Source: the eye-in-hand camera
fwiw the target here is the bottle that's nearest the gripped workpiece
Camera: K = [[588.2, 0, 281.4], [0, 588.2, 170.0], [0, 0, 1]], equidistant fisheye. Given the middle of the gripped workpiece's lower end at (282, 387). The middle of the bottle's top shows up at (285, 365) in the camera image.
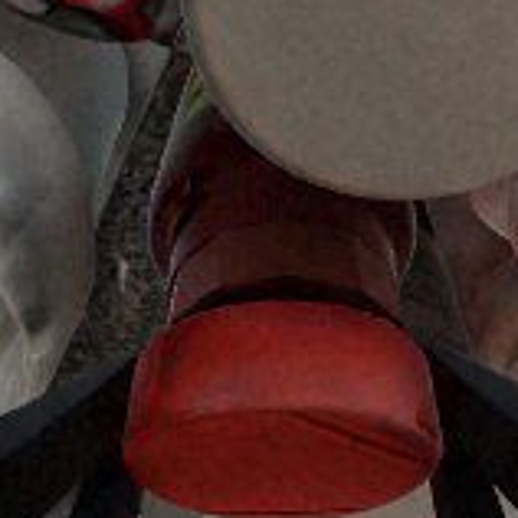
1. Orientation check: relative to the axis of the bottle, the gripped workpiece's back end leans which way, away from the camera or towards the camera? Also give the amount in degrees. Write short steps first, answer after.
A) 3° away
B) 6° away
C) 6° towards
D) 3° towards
If it were straight, the gripped workpiece would be seen about 54° from end-on
It's seen about 60° from end-on
Its back end leans 60 - 54 = 6° away from the camera, so its leading end points towards the camera
Answer: B
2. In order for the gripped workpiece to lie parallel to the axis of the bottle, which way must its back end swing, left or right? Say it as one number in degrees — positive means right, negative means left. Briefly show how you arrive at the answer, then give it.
Leading end at (282, 387)
10 mm back along its center line: (282, 442)
If it were straight, that would be at (282, 440)
The difference has a component of 0.1 px left
At about 6.7 px/mm, that's 0.1 / 6.7 = 0.0 mm
Its back end leans asin(0.0 / 10) = 0° that way
Answer: 0
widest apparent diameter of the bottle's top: 246 px
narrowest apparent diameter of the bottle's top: 150 px
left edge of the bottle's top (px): (163, 364)
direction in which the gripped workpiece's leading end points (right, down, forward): [-0.01, -0.63, 0.78]
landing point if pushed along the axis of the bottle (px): (281, 365)
